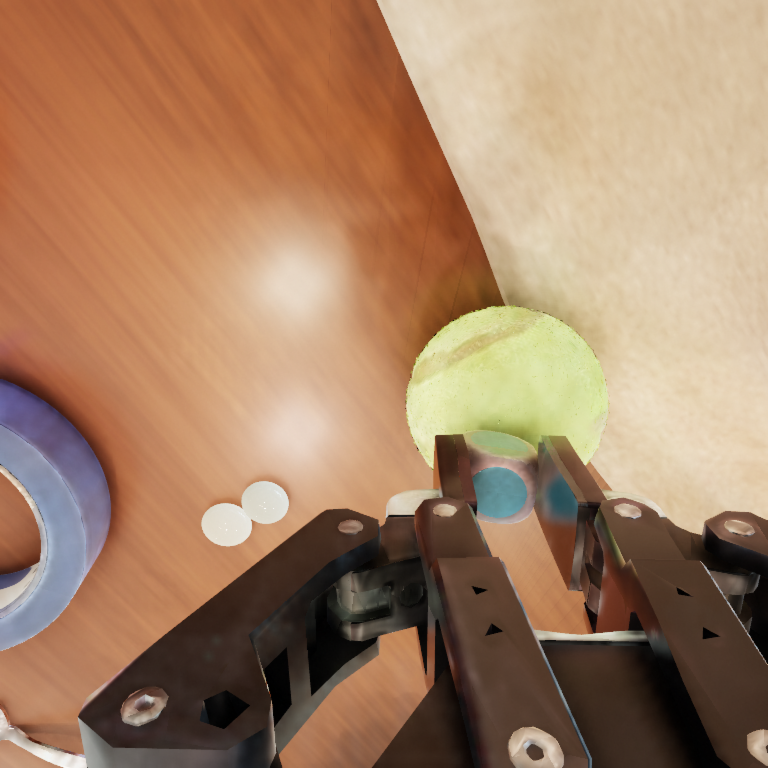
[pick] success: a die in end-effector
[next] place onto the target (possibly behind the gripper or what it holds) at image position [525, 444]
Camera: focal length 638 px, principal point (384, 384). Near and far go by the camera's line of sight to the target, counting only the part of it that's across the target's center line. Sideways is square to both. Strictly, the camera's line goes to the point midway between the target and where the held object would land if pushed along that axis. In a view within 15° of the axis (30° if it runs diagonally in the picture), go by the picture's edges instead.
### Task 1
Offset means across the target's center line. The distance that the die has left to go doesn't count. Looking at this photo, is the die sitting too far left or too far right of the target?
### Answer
It's sitting too far left.
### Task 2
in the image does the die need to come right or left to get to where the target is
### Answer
right
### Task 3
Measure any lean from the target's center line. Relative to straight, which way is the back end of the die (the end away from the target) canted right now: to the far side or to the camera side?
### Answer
Camera side
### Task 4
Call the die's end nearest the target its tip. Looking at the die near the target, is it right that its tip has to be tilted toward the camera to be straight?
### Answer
Yes
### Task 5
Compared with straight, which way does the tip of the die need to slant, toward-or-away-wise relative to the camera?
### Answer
Toward the camera
